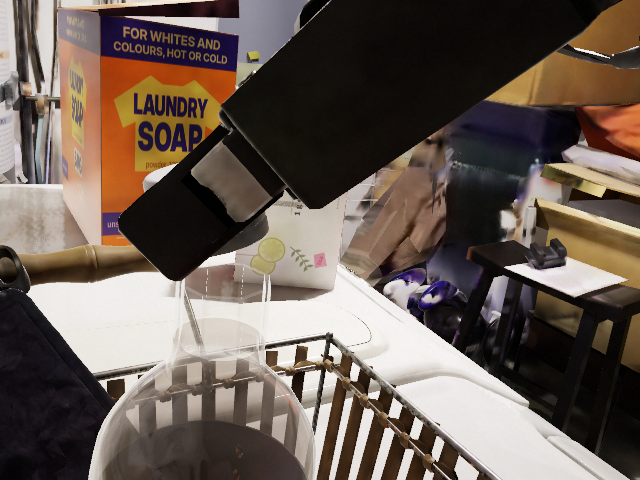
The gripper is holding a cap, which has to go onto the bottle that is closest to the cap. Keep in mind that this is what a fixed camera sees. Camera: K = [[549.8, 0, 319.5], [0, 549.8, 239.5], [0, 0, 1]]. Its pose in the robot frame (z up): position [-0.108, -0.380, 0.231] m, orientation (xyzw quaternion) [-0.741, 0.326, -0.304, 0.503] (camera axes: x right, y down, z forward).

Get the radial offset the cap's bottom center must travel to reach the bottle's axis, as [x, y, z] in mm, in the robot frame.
[-5.7, -11.1, 0.0]
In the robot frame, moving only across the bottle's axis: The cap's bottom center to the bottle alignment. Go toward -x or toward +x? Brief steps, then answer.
Move to the right ≈ 3.6 mm, along [0.72, -0.70, 0.00]
Move away from the viewer ≈ -11.9 mm, along [0.70, 0.72, 0.00]
x: 3.6 × 0.72 + -11.9 × 0.7 = -5.7 mm
Answer: -x
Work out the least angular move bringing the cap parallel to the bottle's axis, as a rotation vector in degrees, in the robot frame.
[10, 11, 0]
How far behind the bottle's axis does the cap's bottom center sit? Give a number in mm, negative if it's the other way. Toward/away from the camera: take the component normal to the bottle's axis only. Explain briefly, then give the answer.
Bottom at (213, 238), bottle at (224, 279)
Gap along the axis ≈ 7.4 mm
Pushed straight on, it lands at (212, 262)
Its miss has a component of 16.0 px away from the viewer
Scale that way ≈ 1.34 px/mm
Offset = 16.0 / 1.34 = 11.9 mm
Answer: 11.9
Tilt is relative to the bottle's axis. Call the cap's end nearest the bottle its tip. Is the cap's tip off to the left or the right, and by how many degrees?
The right, 15°
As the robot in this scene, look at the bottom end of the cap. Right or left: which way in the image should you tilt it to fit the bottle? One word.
left
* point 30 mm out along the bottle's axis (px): (232, 170)
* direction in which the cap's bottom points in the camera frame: [0.13, 0.93, 0.35]
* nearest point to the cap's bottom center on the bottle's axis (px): (226, 253)
